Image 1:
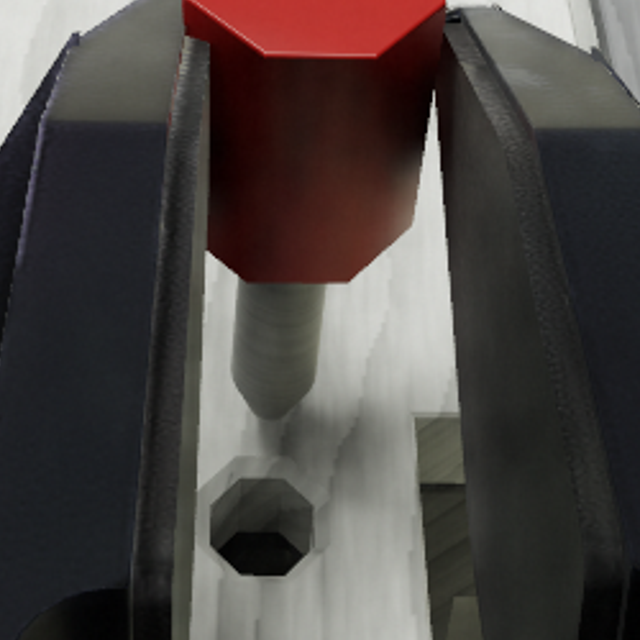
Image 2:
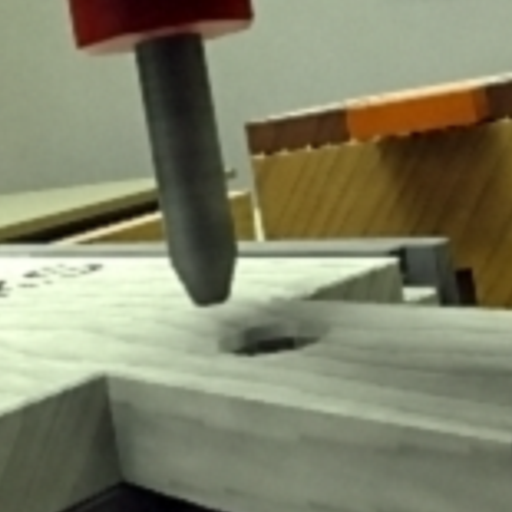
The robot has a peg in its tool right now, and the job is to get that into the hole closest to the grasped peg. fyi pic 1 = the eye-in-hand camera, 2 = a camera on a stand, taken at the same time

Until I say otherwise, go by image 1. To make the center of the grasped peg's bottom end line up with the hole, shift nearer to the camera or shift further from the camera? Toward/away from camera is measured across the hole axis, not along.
Nearer

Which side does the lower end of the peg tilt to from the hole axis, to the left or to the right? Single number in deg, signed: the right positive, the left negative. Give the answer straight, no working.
-1

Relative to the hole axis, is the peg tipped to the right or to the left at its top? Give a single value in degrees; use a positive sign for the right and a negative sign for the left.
1

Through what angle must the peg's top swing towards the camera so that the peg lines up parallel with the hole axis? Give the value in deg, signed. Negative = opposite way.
1
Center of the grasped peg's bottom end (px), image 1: (270, 403)
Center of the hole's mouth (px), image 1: (262, 517)
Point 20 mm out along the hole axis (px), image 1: (275, 342)
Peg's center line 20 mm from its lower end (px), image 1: (288, 219)
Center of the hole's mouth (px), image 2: (274, 337)
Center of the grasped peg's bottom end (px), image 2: (211, 303)
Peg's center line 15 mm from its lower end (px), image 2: (182, 130)
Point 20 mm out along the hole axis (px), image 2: (231, 89)
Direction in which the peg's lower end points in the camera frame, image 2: [0.17, 0.99, -0.02]
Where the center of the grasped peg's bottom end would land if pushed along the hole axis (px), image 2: (216, 330)
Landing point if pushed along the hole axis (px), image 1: (268, 422)
